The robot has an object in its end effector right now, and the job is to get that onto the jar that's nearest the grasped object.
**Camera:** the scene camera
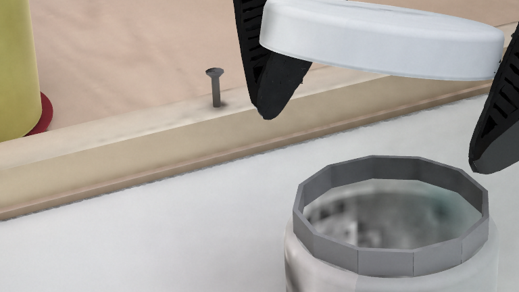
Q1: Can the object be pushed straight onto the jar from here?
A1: Not yet. Tilt the object's back end 8 degrees left and 16 degrees towards the camera, pivoting on its lower end. Move the object 3.5 mm right and 5.5 mm away from the camera. Then push it straight on.
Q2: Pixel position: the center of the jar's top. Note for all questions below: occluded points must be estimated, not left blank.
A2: (390, 200)
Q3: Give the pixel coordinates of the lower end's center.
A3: (378, 57)
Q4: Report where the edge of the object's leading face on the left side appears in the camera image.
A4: (259, 40)
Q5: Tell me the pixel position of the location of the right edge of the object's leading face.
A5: (498, 73)
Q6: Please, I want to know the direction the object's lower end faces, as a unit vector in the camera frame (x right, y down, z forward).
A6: [-0.12, 0.97, 0.21]
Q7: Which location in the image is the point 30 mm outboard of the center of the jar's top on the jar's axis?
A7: (391, 98)
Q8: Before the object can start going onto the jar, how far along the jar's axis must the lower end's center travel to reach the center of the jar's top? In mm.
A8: 43.8 mm
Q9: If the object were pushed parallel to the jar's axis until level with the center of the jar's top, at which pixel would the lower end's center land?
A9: (377, 210)
